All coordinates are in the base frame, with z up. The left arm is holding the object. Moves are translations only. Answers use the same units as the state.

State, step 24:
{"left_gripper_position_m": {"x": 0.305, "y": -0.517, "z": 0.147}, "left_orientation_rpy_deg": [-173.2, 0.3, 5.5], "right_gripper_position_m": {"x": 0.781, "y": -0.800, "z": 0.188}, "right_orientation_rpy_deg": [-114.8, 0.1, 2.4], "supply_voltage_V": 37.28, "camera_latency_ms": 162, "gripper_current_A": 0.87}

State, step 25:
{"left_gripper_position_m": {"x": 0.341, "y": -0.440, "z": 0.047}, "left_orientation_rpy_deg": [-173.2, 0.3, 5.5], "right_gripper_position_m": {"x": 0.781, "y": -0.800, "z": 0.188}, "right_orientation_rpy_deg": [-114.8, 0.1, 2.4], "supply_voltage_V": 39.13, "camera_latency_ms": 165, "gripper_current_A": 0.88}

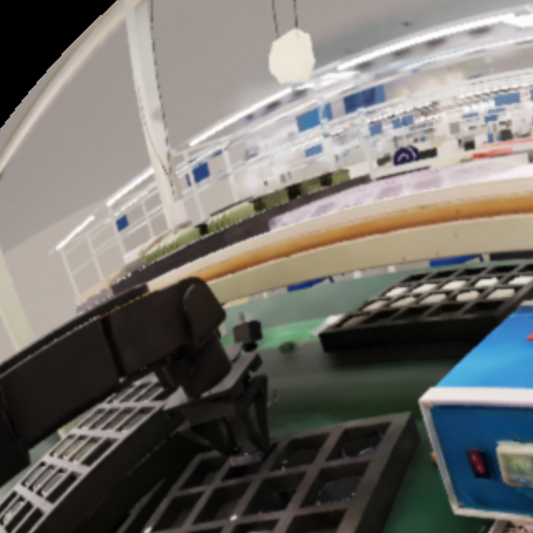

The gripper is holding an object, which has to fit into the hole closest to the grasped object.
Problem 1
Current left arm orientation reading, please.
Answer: [-173.2, 0.3, 5.5]
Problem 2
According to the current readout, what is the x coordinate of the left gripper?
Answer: 0.341 m
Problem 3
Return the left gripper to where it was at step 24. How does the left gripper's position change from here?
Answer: {"x": -0.036, "y": -0.077, "z": 0.100}
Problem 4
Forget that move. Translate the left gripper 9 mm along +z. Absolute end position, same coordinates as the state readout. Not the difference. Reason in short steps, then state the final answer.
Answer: Now at {"x": 0.341, "y": -0.440, "z": 0.047}
Move by {"x": 0.000, "y": 0.000, "z": 0.009}
x: 0.341 + 0.000 = 0.341
y: -0.440 + 0.000 = -0.440
z: 0.047 + 0.009 = 0.056
Answer: {"x": 0.341, "y": -0.440, "z": 0.056}
